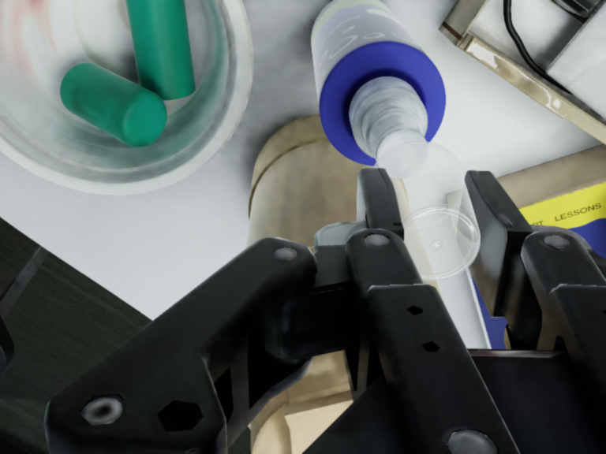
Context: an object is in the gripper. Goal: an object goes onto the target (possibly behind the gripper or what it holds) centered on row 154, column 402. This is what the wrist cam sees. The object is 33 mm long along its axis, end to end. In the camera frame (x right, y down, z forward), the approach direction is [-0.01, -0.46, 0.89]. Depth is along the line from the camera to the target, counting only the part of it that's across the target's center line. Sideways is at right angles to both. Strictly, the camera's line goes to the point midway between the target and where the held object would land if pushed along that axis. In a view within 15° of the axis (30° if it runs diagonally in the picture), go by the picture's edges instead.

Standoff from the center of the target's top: 30 mm
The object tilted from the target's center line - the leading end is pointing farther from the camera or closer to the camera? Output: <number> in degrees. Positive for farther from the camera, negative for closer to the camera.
-1
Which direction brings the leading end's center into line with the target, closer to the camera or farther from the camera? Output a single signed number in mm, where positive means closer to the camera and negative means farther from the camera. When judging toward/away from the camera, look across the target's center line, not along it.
-2
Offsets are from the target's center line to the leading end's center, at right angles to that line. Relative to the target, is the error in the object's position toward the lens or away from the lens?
Toward the lens
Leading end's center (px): (415, 186)
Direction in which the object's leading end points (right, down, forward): [0.00, -0.48, 0.88]
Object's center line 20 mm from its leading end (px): (427, 219)
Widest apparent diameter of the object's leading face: 99 px
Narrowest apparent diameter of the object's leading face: 86 px
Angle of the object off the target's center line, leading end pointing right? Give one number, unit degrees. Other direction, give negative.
1
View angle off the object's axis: 27 degrees
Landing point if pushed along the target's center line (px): (399, 148)
